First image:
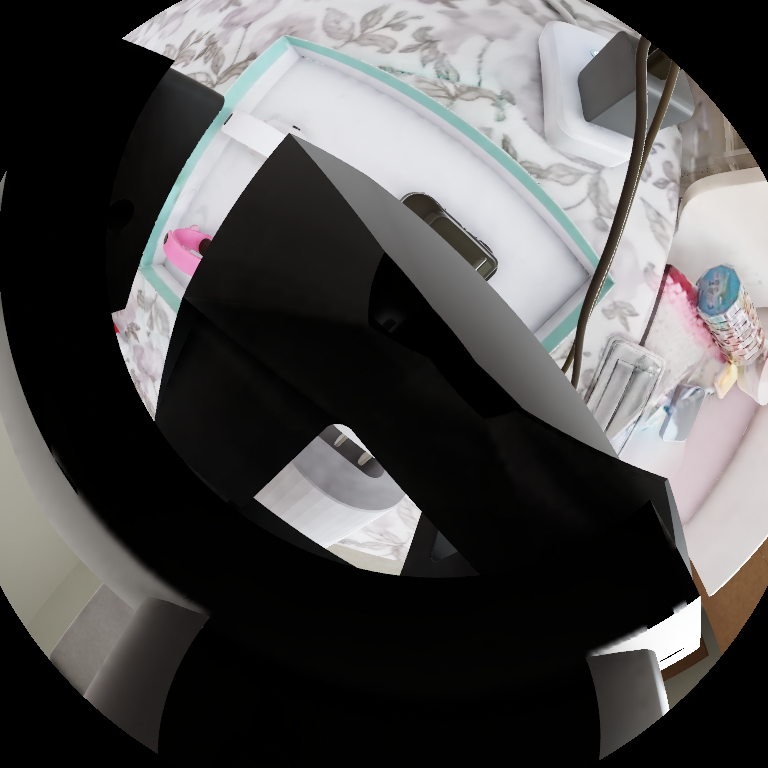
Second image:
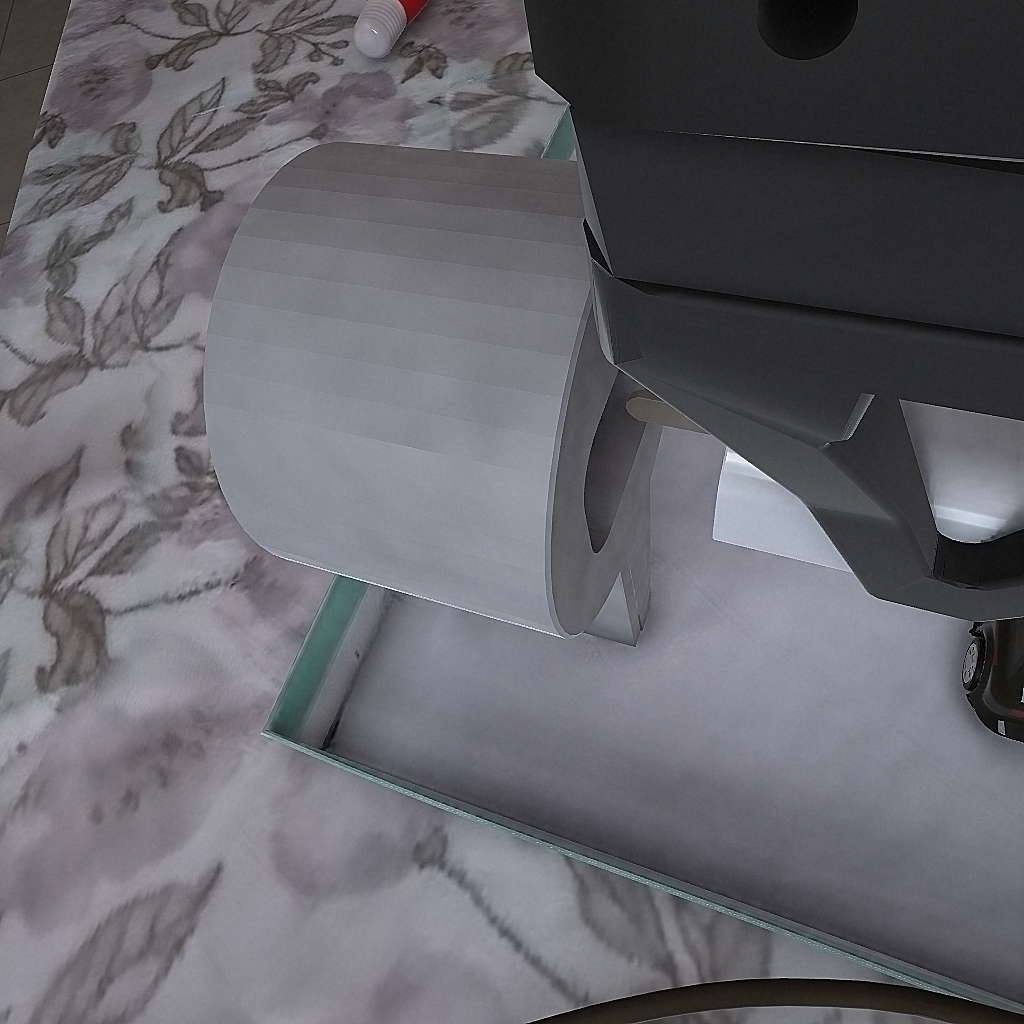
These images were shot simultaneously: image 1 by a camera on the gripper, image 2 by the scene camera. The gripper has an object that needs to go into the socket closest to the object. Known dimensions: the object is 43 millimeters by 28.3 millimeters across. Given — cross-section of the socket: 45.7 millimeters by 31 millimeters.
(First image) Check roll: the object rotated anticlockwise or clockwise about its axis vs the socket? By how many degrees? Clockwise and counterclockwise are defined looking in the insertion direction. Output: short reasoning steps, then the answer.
Across its leading end, its midline runs from [334, 443] to [360, 463]
Matched to the socket, that would run from [334, 442] to [360, 463]
So it's rolled about 2° anticlockwise
Answer: anticlockwise, 2°
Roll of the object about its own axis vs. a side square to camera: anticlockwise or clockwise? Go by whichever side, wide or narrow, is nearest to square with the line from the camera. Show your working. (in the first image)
Across its leading end, its midline runs from [334, 443] to [360, 463]
Square to the camera, that would run from [336, 440] to [358, 466]
So it's rolled about 17° anticlockwise
Answer: anticlockwise
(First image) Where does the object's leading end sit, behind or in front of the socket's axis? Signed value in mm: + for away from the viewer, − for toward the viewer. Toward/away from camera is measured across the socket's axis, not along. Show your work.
The first image: leading end at [347, 453], socket at [349, 434]
The second image: leading end at [637, 369], socket at [628, 416]
Let g be the gap along the axis, d the offset away from the first image's camera, and s the offset downward in the first image
s ≈ 5.4 mm
In the first image it looks -6.2 mm out along the axis: 0.82 g + 0.57 d - 0.01 s = -6.2
In the second image it looks -7.3 mm across the axis (down is positive): 0.74 d + 0.67 s = -7.3
Solving: g = 2.8 mm, d = -14.8 mm
Answer: -14.8
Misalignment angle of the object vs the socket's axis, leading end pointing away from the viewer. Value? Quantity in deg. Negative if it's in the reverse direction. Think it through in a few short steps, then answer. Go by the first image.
Leading end at [347, 453]
10 mm back along its center line: [362, 440]
If it were straight, that would be at [362, 440]
The difference has a component of 0.2 px away from the viewer
At about 1.39 px/mm, that's 0.2 / 1.39 = 0.1 mm
Its tail end leans asin(0.1 / 10) = 1° that way, so its leading end points toward the viewer
Answer: -1
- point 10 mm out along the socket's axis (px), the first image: [363, 422]
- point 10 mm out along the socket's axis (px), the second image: [686, 427]
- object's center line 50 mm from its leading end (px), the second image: [1003, 434]
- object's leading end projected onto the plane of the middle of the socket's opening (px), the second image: [619, 366]
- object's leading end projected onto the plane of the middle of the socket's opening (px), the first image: [343, 457]
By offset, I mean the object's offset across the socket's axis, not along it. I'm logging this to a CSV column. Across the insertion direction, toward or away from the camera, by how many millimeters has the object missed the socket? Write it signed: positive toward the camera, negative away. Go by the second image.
13.7
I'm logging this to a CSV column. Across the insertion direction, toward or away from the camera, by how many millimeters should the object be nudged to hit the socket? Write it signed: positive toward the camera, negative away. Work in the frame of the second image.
-13.7
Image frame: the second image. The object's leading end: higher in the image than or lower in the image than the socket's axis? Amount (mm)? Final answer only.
higher, 7.7 mm
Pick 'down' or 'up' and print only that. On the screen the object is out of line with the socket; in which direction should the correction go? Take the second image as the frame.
down
